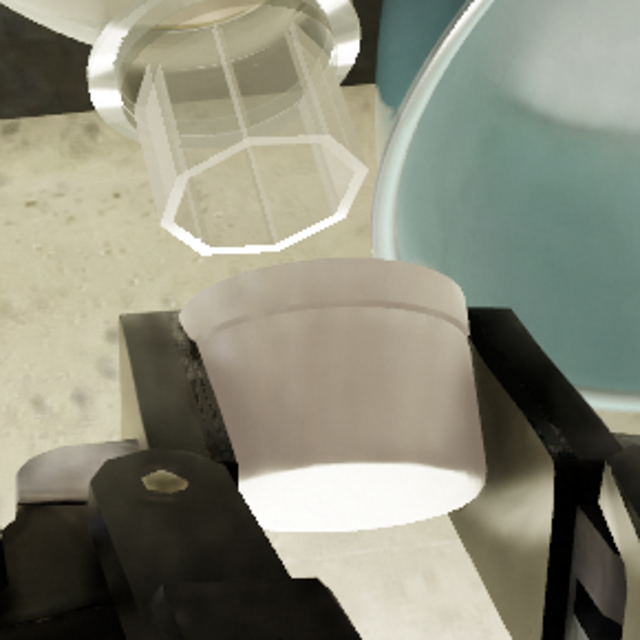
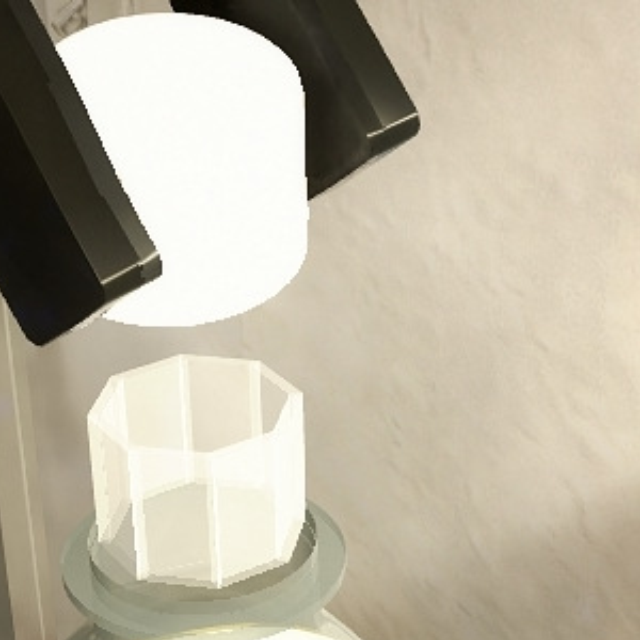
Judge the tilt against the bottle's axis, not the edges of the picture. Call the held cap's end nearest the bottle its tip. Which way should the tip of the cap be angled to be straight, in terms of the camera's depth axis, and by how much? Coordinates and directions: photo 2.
Toward the camera, 11.8°

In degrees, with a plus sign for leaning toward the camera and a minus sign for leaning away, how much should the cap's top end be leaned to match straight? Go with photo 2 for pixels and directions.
-11.8°

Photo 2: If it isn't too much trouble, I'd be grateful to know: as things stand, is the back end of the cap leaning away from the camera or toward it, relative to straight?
Toward

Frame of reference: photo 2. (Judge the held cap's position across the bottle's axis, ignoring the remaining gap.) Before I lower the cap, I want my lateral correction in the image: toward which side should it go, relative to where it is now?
The right.

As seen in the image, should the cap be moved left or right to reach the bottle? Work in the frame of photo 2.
Right

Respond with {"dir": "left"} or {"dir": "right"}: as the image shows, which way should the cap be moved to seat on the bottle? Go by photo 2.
{"dir": "right"}

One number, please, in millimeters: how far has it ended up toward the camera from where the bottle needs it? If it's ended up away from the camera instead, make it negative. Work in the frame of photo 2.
-4.1 mm

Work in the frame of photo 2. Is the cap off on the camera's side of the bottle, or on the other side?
the other side

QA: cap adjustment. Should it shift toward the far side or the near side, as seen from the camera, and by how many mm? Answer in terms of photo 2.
Near side, 4.1 mm
